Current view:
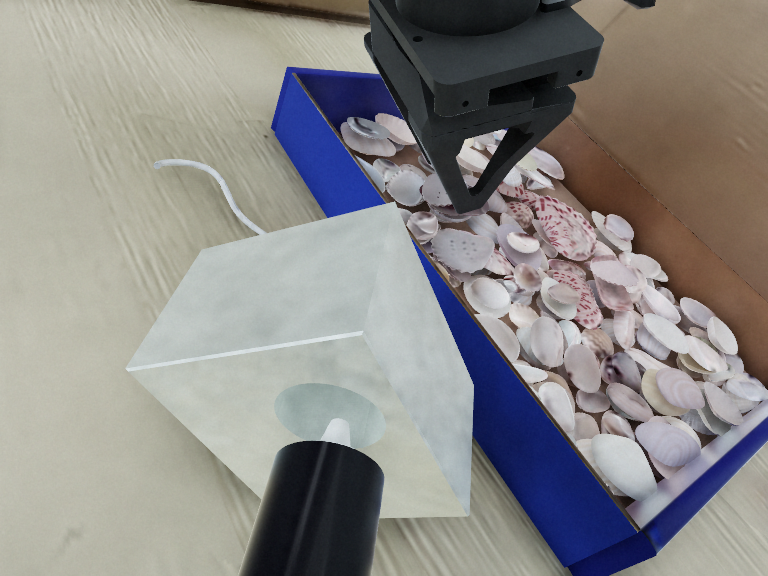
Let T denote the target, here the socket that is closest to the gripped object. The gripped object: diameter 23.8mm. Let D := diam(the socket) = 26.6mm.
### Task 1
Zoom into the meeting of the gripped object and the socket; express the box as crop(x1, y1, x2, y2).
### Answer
crop(210, 326, 460, 576)
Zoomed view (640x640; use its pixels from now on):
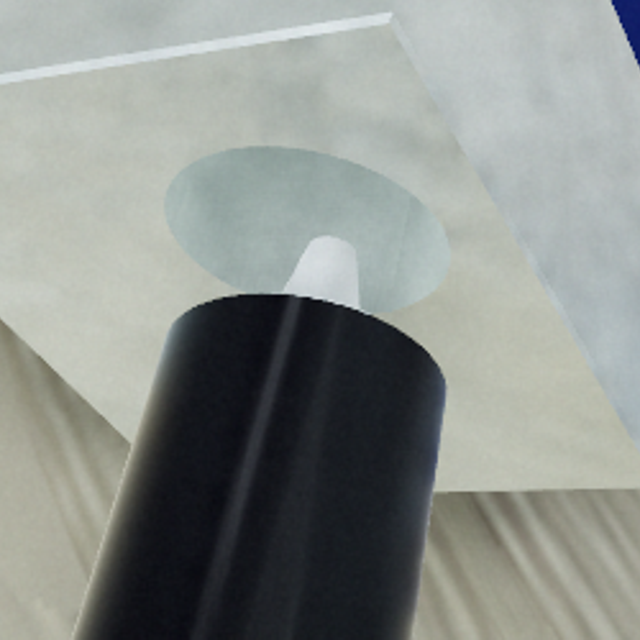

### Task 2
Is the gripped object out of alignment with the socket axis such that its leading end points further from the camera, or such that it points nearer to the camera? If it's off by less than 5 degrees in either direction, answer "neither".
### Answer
neither

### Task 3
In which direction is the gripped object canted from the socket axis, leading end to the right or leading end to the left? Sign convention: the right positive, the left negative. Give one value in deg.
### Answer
-1

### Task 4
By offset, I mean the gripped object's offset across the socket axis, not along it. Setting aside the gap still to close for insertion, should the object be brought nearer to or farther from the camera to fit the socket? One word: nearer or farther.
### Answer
farther
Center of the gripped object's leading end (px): (332, 250)
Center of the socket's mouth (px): (306, 236)
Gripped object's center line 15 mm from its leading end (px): (297, 407)
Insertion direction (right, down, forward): [0.15, -0.67, 0.72]
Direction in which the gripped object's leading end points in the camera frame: [0.13, -0.66, 0.74]
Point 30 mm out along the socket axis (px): (216, 576)
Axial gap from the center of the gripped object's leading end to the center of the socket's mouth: 2 mm
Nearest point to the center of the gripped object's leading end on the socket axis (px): (302, 252)
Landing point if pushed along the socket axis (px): (336, 234)
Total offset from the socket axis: 3 mm
